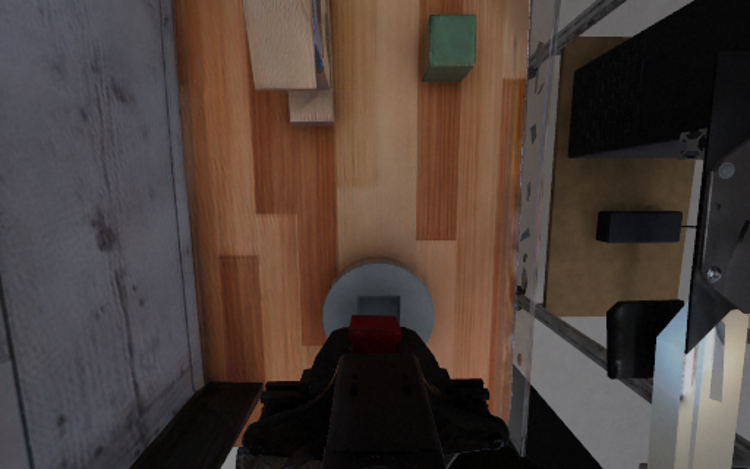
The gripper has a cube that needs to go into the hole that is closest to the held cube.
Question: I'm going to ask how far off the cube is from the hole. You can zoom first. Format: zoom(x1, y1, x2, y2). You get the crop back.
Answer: zoom(290, 230, 440, 380)
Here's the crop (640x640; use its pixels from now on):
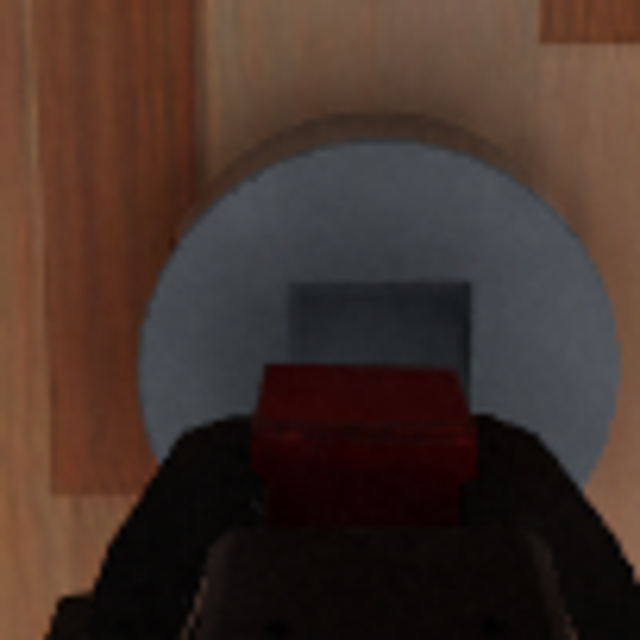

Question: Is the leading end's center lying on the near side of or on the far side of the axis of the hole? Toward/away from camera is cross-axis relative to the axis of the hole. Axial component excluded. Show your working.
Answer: Leading end at (357, 465), hole at (379, 375)
Gap along the axis ≈ 27.7 mm
Pushed straight in, it lands at (354, 387)
Its miss has a component of 9.5 px to the far side
Scale that way ≈ 5.73 px/mm
Offset = 9.5 / 5.73 = 1.7 mm
Answer: Far side

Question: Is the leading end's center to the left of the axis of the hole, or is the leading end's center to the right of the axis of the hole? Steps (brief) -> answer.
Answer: Leading end at (357, 465), hole at (379, 375)
Gap along the axis ≈ 27.7 mm
Pushed straight in, it lands at (354, 387)
Its miss has a component of 25.6 px left
Scale that way ≈ 6.0 px/mm
Offset = 25.6 / 6.0 = 4.3 mm
Answer: Left

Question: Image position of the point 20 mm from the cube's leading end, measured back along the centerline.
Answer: (359, 516)

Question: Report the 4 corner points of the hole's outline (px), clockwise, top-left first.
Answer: (286, 282), (472, 281), (469, 467), (287, 469)

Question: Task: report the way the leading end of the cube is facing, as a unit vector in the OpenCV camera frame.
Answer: [-0.02, 0.00, 1.00]

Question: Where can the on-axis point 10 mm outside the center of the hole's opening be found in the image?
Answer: (381, 401)

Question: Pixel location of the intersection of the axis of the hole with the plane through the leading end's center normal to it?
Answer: (386, 452)

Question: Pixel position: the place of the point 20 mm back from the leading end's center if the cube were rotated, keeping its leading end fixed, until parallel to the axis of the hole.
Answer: (360, 536)
